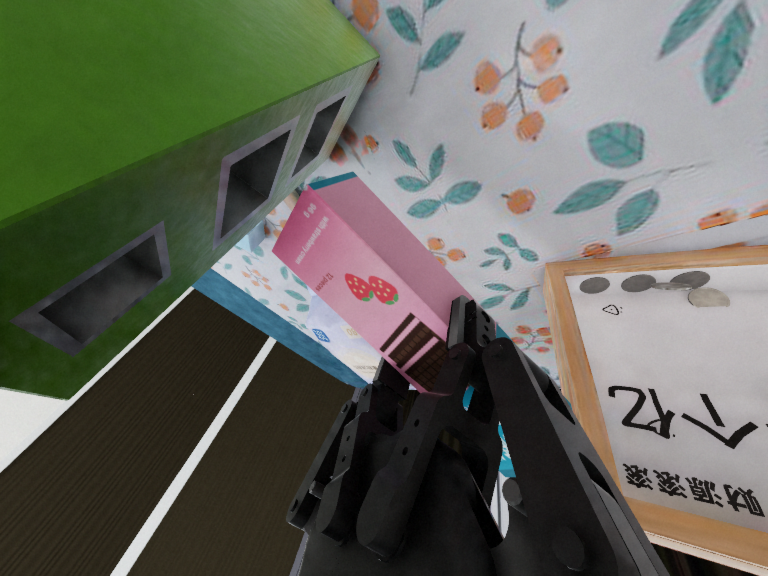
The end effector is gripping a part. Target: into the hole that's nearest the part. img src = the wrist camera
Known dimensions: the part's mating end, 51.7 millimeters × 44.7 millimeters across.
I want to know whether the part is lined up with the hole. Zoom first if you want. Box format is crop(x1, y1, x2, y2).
crop(140, 70, 520, 450)
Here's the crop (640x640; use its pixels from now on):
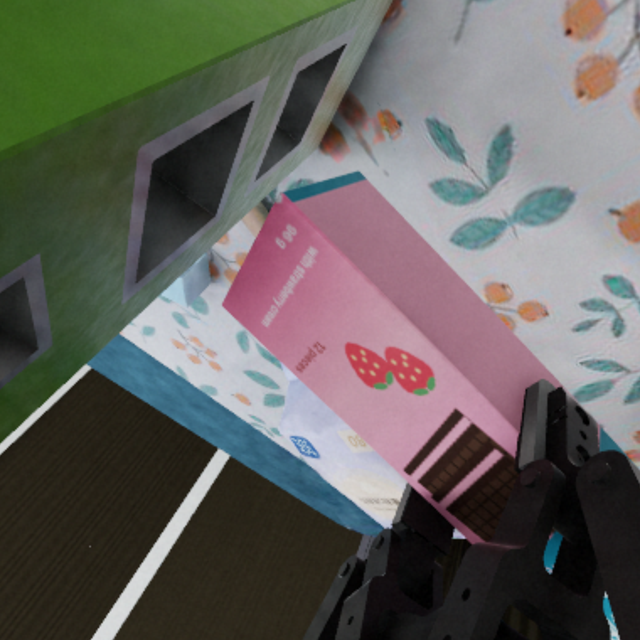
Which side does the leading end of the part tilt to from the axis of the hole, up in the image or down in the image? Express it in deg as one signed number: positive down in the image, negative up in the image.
-8.9
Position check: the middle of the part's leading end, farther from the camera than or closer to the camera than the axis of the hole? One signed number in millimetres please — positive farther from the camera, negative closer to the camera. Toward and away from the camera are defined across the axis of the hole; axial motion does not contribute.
6.5
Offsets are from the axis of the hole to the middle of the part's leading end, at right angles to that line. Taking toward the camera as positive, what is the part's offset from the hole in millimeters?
-6.5 mm
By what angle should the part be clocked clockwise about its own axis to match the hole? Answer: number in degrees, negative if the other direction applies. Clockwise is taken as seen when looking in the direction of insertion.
-8.4
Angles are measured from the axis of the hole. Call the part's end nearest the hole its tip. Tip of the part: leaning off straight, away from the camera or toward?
Away
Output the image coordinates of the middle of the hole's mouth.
(192, 195)
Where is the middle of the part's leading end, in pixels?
(288, 236)
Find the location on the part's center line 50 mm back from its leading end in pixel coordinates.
(391, 339)
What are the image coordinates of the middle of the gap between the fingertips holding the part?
(491, 440)
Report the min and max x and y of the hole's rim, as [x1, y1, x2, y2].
[134, 98, 255, 286]
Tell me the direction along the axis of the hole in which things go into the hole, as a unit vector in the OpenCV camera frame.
[-0.77, -0.55, -0.30]
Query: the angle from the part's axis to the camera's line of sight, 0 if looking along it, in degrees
72.4 degrees
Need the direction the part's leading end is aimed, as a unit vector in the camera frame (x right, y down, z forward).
[-0.70, -0.70, -0.11]
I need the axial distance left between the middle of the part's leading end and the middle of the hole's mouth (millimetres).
28.5 mm
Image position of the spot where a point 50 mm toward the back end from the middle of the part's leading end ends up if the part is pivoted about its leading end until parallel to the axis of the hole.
(402, 321)
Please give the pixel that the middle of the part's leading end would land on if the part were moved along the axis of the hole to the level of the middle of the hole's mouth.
(212, 178)
